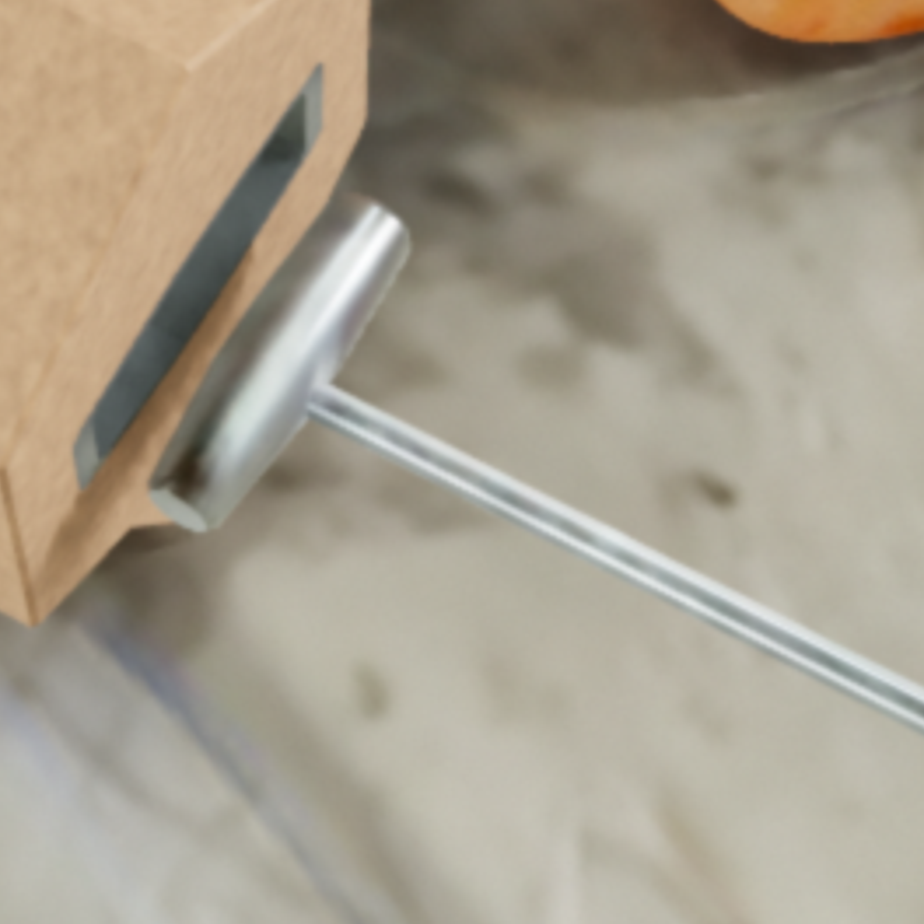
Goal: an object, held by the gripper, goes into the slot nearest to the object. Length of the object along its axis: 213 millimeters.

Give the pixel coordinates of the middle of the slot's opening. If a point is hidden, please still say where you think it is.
[203, 277]

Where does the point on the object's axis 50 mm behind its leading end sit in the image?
[678, 565]

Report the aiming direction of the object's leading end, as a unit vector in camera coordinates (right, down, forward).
[-0.85, -0.44, 0.31]

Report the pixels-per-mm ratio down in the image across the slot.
9.9

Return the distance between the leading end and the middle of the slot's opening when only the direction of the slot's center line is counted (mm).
4.5 mm

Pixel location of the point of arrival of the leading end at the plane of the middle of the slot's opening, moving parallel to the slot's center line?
[191, 316]

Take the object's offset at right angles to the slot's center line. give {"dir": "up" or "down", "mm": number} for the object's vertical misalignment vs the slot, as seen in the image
{"dir": "down", "mm": 4.1}

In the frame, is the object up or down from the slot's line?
It's down from the line in the frame.

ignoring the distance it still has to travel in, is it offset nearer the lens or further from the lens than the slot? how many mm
further from the lens, 3.0 mm

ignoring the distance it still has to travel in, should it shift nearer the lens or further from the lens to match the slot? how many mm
nearer the lens, 3.0 mm

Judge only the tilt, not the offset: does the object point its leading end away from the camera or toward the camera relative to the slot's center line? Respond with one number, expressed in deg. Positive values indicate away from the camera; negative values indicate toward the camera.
+1
